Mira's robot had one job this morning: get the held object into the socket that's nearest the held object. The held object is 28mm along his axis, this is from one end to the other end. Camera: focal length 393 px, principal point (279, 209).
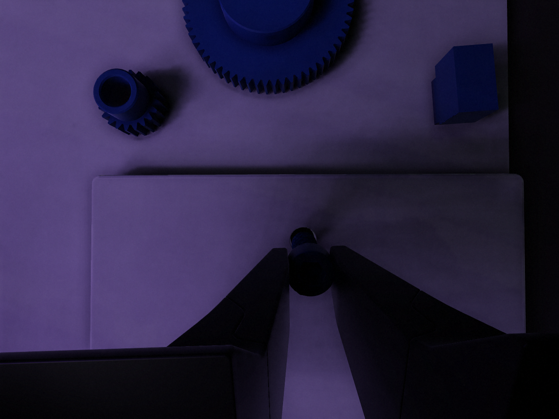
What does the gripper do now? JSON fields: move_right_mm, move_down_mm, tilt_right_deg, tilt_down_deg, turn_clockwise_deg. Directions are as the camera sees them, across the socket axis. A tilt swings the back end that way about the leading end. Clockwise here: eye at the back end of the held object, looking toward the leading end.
{"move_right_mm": 0.0, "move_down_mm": -0.6, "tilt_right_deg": -3, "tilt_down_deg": -12, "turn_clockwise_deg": 0}
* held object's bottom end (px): (303, 242)
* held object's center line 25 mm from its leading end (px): (310, 268)
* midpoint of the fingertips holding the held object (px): (304, 264)
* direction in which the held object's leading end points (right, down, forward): [-0.01, -0.19, 0.98]
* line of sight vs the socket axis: 3°
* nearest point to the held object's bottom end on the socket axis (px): (303, 241)
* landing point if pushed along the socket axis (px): (303, 242)
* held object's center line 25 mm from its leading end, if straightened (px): (306, 248)
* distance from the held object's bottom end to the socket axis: 0.6 mm
